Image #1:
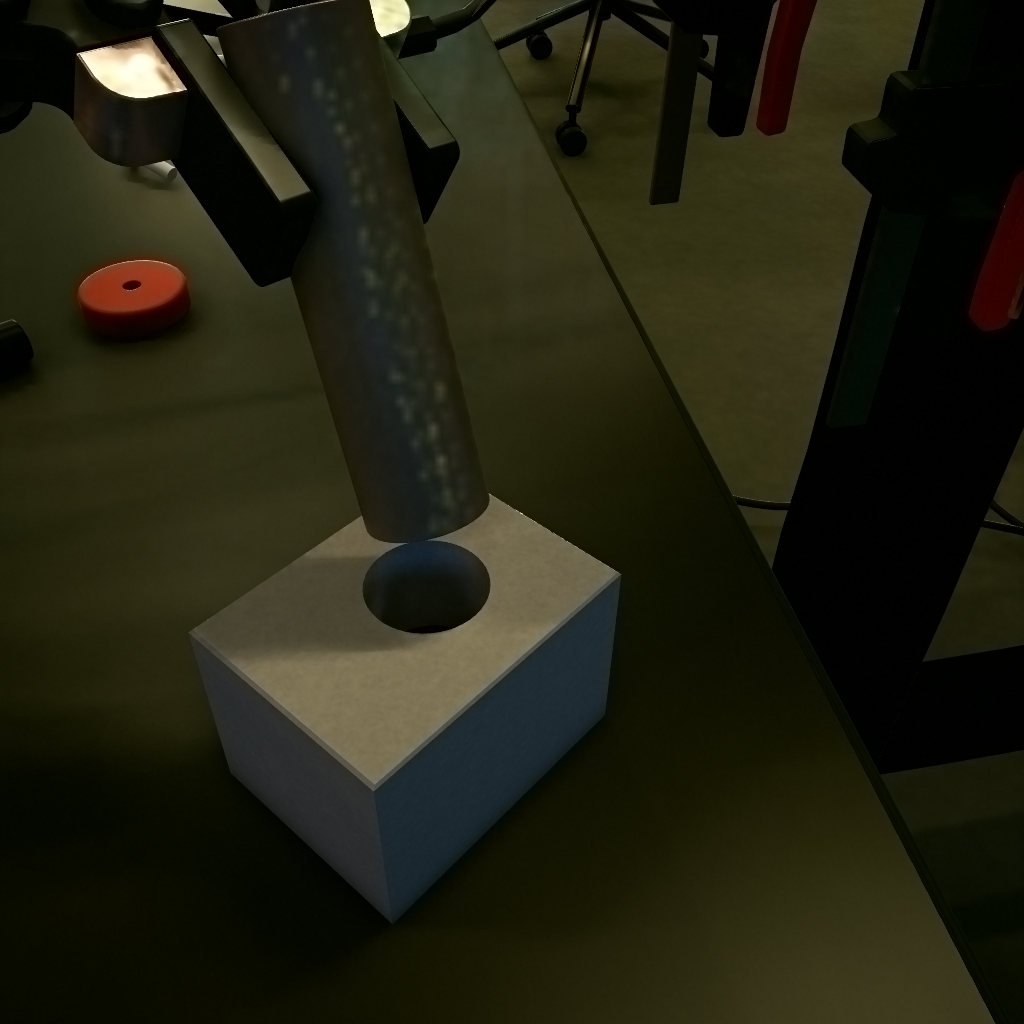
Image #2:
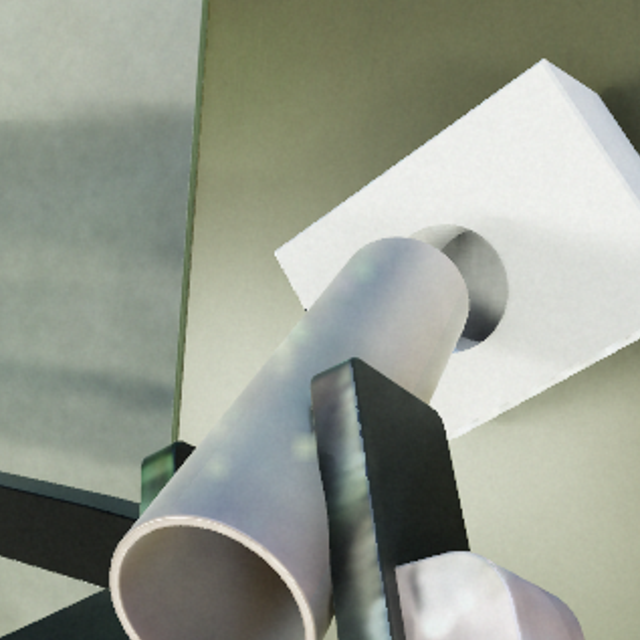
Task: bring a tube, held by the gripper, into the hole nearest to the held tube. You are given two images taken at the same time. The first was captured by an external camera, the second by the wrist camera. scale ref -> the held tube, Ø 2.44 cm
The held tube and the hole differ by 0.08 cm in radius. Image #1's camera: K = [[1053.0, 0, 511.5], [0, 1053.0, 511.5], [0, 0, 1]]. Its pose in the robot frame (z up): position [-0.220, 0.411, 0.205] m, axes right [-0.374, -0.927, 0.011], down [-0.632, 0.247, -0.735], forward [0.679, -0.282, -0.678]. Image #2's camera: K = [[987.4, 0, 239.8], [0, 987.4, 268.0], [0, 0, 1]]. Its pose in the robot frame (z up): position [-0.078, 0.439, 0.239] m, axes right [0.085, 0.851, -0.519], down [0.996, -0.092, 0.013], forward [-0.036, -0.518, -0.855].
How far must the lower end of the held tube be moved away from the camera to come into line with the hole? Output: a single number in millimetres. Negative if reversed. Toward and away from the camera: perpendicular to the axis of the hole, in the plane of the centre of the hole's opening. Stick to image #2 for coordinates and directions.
-1.5

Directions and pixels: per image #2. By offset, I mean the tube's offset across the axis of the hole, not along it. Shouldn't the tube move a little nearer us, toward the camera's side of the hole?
Yes

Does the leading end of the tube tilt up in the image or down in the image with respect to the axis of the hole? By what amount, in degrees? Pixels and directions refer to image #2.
21° up

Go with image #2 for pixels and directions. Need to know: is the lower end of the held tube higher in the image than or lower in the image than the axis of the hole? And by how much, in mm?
1.1 mm lower

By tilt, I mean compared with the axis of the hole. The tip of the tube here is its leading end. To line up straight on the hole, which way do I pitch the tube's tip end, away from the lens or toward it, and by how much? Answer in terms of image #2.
Toward the lens, 5°

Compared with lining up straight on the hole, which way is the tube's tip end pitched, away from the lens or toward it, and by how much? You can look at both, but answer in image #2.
Away from the lens, 5°

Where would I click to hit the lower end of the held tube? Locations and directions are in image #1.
(428, 512)

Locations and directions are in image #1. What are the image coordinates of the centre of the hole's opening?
(426, 584)

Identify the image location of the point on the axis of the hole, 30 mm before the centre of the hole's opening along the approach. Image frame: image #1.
(419, 472)

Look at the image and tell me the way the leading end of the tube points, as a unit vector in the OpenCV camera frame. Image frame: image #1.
[0.21, 0.88, 0.42]

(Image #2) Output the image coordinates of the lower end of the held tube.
(402, 298)

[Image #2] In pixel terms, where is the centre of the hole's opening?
(444, 288)

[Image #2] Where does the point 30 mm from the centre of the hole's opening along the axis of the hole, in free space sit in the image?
(385, 294)

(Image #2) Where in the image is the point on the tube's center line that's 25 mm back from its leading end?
(366, 356)

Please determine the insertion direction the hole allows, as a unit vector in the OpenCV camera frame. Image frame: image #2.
[0.52, -0.01, 0.85]

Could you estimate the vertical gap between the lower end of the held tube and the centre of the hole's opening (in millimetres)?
18.5

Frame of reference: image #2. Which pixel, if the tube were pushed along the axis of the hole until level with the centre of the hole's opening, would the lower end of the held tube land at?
(437, 294)

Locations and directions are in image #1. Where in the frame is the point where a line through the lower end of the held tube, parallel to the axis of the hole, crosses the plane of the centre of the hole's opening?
(432, 579)

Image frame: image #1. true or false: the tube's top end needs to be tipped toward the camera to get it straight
true

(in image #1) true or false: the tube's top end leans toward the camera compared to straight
false

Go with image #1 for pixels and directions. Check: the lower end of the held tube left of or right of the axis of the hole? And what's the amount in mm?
1.2 mm right

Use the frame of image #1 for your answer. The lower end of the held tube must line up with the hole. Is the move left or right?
left

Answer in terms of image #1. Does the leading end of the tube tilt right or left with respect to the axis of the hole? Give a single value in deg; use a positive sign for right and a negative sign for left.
11

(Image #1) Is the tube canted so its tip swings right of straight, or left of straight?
Right
